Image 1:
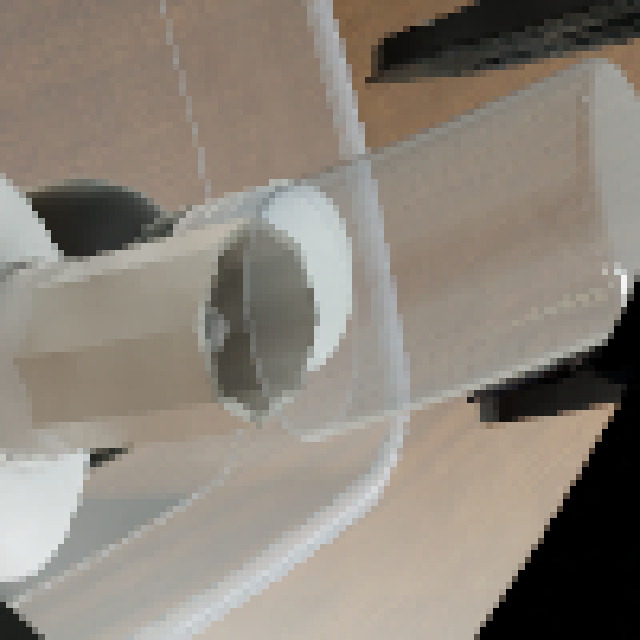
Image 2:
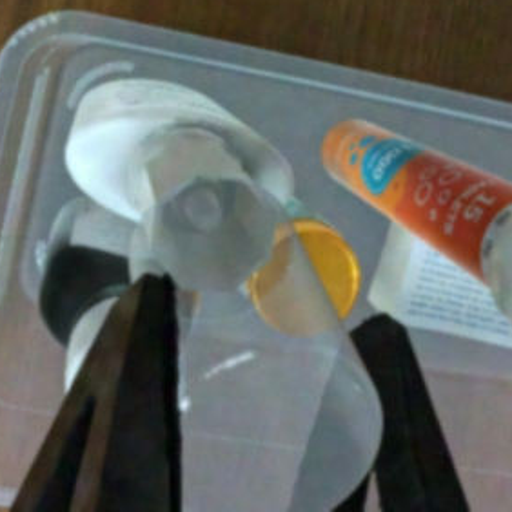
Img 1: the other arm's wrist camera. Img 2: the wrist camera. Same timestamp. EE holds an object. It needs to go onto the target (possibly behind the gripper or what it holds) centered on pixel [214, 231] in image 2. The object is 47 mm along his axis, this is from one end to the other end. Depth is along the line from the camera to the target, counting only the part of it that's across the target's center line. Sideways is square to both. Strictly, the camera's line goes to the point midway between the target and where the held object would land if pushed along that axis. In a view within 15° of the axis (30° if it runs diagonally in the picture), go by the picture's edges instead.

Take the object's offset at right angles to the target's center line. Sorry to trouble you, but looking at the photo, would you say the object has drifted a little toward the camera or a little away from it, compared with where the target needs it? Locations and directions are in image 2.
away
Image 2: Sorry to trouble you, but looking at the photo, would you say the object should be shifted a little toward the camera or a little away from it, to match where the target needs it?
toward
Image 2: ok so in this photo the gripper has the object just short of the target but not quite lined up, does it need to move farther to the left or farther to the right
farther to the right
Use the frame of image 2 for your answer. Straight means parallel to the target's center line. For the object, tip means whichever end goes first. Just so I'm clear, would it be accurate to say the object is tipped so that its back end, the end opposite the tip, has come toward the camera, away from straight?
No
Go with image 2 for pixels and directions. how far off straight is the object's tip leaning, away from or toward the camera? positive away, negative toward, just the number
-11°
